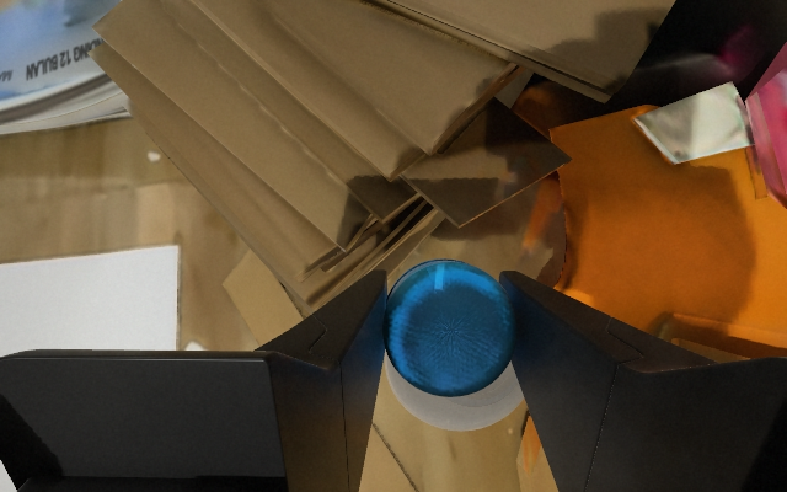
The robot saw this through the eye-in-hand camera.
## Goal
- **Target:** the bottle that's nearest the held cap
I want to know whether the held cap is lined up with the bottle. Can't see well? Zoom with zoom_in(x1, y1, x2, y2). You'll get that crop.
zoom_in(290, 190, 580, 480)
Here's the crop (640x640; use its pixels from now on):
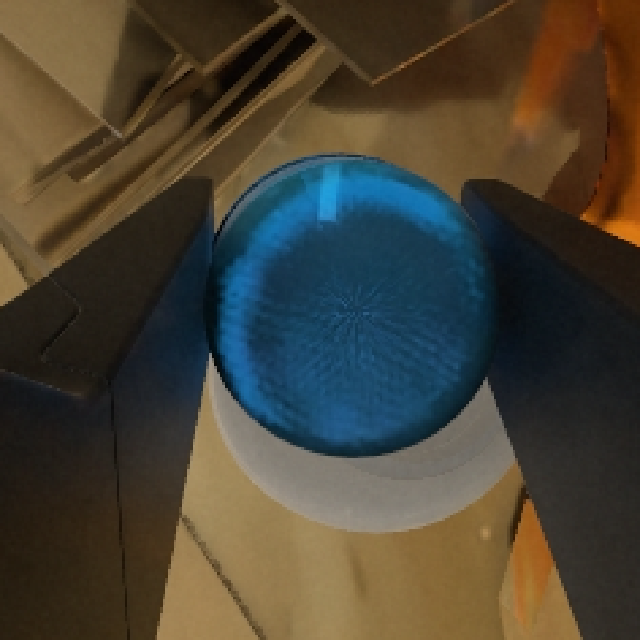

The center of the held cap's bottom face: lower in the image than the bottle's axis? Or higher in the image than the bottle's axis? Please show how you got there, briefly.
Leading end at (337, 285), bottle at (412, 361)
Gap along the axis ≈ 14.8 mm
Pushed straight on, it lands at (326, 290)
Its miss has a component of 70.5 px up in the image
Scale that way ≈ 7.56 px/mm
Offset = 70.5 / 7.56 = 9.3 mm
Answer: higher

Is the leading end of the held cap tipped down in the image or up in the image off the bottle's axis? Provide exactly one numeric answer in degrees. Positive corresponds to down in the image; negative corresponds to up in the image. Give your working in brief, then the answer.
Leading end at (337, 285)
10 mm back along its center line: (348, 300)
If it were straight, that would be at (346, 281)
The difference has a component of 19.4 px down in the image
At about 9.3 px/mm, that's 19.4 / 9.3 = 2.1 mm
Its tail end leans asin(2.1 / 10) = 12° that way, so its leading end points up in the image
Answer: -12

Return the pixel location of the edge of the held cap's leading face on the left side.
(204, 286)

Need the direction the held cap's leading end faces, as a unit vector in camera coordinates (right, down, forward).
[0.01, 0.02, 1.00]

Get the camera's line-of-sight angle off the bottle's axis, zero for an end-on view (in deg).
10°
